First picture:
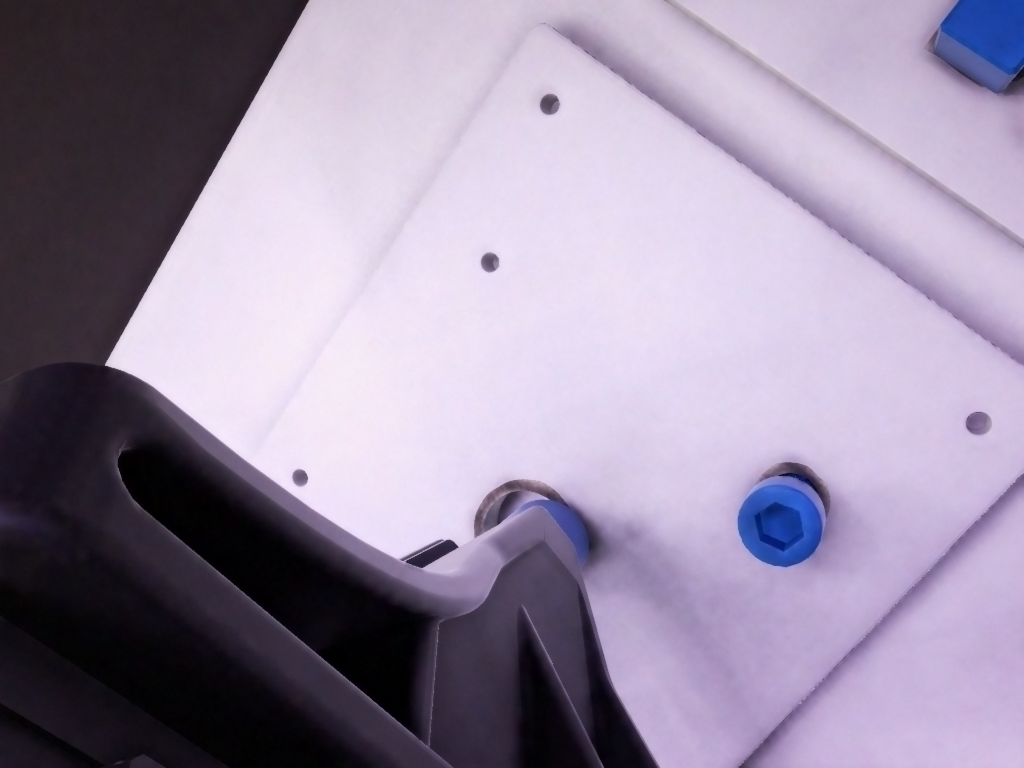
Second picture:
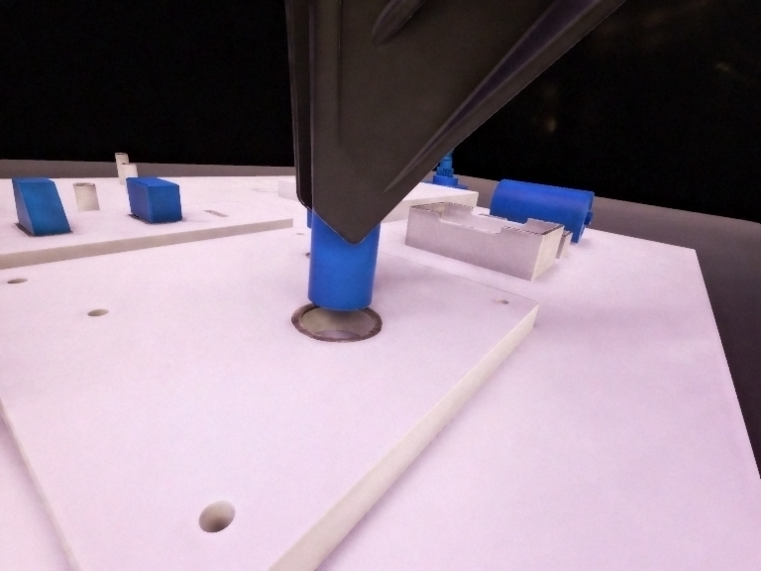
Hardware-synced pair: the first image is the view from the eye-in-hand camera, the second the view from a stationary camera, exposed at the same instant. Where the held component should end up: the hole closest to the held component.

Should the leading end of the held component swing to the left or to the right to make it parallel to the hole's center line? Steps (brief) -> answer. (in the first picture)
Leading end at [546, 541]
10 mm back along its center line: [531, 557]
If it were straight, that would be at [528, 555]
The difference has a component of 3.2 px to the right
At about 5.42 px/mm, that's 3.2 / 5.42 = 0.6 mm
Its tail end leans asin(0.6 / 10) = 3° that way, so its leading end points to the left
Final answer: right
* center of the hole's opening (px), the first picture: [525, 536]
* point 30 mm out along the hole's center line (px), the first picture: [461, 583]
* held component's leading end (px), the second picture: [339, 299]
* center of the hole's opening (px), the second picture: [338, 319]
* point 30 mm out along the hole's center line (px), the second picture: [346, 191]
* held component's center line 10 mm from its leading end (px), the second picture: [343, 260]
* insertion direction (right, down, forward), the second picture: [-0.10, 0.92, 0.37]
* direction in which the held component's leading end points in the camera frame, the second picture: [-0.12, 0.94, 0.31]
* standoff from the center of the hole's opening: 2.9 mm
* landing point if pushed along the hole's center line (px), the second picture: [339, 309]
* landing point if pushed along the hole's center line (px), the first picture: [551, 537]
